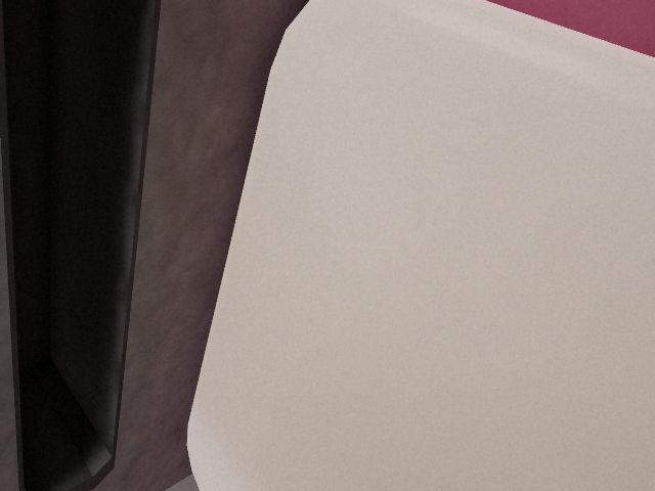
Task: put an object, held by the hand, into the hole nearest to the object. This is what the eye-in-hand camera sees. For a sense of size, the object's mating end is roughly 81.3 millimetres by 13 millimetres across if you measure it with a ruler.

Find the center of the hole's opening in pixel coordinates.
(77, 299)
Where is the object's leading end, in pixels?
(244, 272)
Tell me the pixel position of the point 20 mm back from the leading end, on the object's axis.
(342, 361)
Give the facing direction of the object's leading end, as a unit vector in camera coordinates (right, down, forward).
[-0.69, -0.52, 0.50]
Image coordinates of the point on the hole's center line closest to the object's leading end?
(109, 343)
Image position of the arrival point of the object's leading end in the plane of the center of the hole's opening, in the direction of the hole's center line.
(208, 240)
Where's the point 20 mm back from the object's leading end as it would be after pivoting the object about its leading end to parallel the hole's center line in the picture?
(343, 360)
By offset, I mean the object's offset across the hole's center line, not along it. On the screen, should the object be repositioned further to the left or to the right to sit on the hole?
It should be repositioned further to the left.
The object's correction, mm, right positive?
-18 mm
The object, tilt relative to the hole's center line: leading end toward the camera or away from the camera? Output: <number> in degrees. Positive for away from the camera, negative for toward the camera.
-1
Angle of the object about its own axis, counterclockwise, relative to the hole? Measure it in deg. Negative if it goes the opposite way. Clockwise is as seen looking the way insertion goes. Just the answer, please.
-1
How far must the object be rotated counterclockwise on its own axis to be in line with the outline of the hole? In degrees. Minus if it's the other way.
1
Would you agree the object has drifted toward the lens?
No
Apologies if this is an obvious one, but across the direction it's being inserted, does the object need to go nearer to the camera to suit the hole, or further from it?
nearer
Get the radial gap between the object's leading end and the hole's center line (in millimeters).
20 mm
